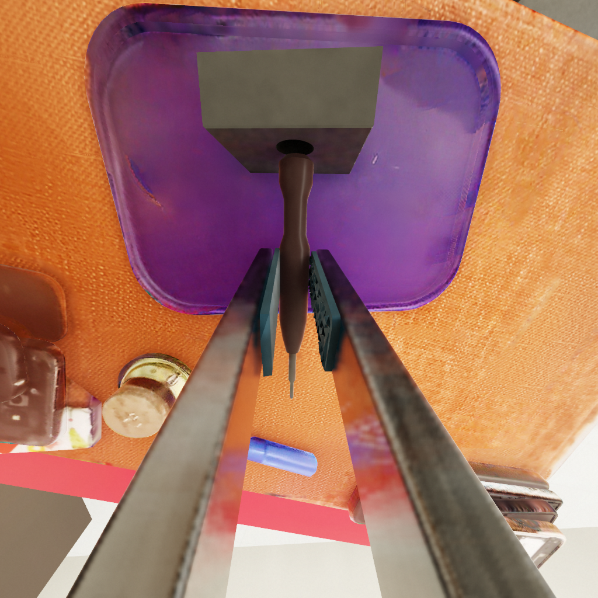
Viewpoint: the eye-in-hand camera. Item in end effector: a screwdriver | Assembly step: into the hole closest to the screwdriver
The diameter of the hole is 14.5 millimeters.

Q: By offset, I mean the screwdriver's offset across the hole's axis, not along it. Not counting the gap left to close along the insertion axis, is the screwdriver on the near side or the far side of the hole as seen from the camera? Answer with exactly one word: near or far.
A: far

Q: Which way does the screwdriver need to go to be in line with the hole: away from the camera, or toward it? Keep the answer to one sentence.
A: It needs to go toward the camera.

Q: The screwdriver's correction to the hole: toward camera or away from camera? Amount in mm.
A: Toward camera, 1.8 mm.

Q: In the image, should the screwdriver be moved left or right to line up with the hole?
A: Left

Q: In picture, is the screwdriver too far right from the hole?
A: Yes
